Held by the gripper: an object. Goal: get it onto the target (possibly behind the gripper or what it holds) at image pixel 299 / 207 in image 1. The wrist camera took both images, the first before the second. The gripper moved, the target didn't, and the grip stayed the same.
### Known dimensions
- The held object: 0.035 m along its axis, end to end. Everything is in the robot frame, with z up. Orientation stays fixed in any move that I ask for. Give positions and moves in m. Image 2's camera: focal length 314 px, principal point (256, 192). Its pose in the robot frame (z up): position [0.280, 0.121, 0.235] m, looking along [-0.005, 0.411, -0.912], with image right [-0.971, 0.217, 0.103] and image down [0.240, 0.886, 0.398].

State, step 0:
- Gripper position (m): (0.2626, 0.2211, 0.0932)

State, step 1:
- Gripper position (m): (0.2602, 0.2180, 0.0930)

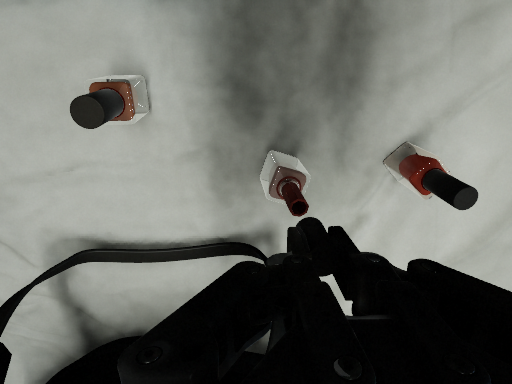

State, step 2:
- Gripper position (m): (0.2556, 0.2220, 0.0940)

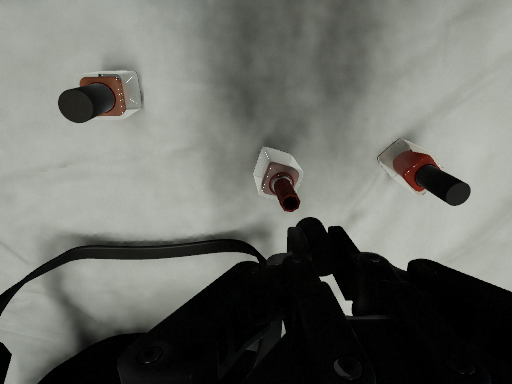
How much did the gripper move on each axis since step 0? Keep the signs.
(-0.0070, 0.0009, 0.0008)
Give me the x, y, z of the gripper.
(0.2556, 0.2220, 0.0940)
